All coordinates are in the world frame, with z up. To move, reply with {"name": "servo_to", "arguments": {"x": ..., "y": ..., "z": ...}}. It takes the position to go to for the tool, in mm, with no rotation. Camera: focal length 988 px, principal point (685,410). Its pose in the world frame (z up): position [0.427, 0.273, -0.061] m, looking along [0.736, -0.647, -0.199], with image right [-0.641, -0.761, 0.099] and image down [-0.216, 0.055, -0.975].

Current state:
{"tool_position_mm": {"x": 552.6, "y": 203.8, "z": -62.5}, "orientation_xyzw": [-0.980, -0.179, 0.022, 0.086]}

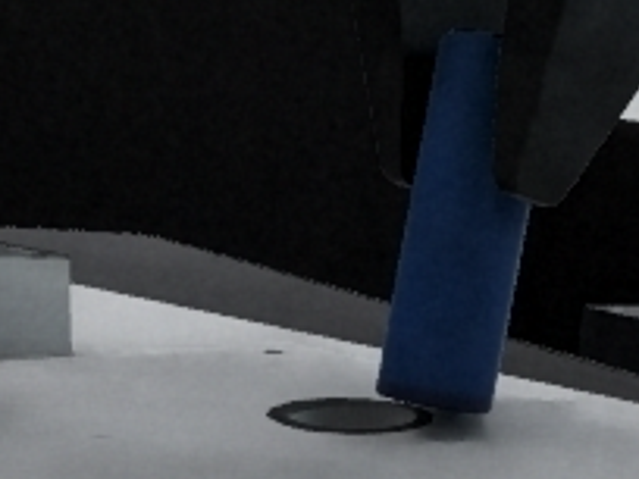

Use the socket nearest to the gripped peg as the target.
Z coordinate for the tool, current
-62.5

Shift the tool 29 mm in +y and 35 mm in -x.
{"name": "servo_to", "arguments": {"x": 517.6, "y": 232.8, "z": -62.5}}

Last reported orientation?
[-0.980, -0.179, 0.022, 0.086]
